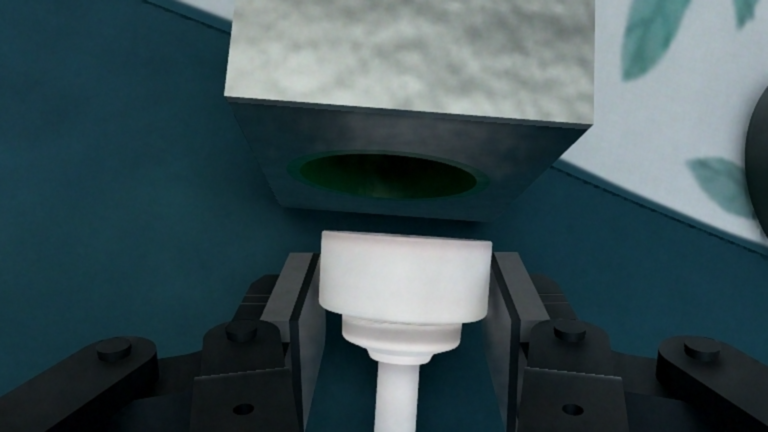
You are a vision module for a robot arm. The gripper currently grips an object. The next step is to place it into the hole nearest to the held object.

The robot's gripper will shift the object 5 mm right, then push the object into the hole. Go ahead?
No. That move goes the wrong way. Swing the object's back end 11 degrees to the near side, pivoting on its leading end. Shift the object 5 mm left. Then push it straight in.
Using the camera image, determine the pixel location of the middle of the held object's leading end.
[406, 235]
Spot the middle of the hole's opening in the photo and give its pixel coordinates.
[387, 178]
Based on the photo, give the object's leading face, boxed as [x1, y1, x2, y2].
[322, 230, 492, 240]
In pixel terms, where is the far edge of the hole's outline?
[387, 197]
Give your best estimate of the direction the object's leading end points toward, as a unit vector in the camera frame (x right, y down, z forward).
[0.06, -1.00, 0.01]
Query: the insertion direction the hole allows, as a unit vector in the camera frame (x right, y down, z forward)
[0.07, -0.98, 0.19]
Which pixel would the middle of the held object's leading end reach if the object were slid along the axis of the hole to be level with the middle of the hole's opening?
[410, 179]
